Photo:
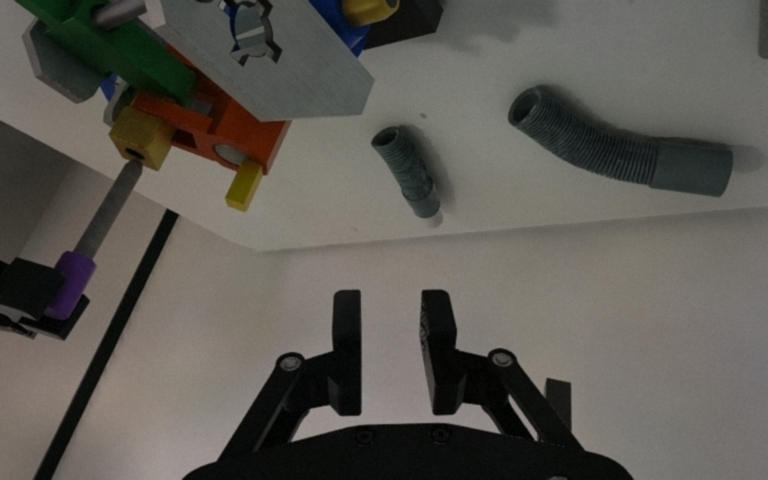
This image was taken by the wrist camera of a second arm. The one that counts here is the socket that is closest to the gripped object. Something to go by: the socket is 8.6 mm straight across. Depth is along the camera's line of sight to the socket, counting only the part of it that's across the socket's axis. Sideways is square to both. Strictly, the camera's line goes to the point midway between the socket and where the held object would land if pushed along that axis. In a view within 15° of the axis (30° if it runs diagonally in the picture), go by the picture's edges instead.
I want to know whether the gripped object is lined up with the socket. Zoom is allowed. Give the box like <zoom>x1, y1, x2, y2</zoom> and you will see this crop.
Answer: <zoom>80, 120, 180, 220</zoom>
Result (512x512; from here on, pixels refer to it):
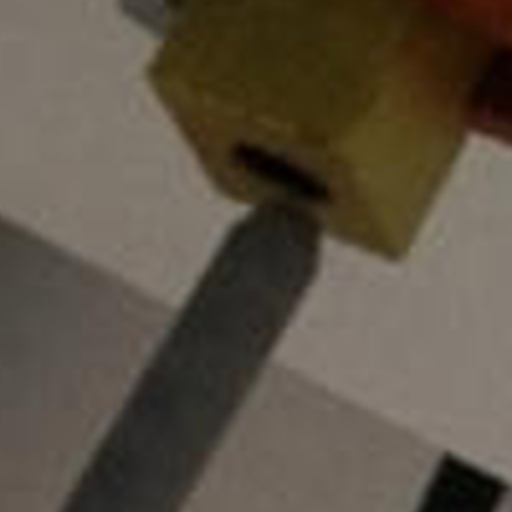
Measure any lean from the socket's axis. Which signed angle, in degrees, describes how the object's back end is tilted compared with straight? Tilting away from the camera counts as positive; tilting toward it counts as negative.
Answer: -12°
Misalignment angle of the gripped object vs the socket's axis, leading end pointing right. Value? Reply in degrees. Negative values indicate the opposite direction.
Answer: +2
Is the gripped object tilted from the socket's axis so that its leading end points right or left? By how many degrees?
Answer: right, 2°
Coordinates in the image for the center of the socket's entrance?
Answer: (277, 173)
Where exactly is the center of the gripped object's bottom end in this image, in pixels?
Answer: (294, 216)
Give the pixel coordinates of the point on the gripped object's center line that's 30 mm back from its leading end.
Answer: (134, 488)
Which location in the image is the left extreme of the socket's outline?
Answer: (227, 148)
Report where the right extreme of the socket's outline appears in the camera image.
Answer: (326, 198)
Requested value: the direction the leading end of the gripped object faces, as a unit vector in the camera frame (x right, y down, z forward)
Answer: [0.21, -0.83, 0.52]
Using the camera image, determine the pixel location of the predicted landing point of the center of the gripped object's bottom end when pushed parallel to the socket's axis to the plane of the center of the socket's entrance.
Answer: (312, 182)
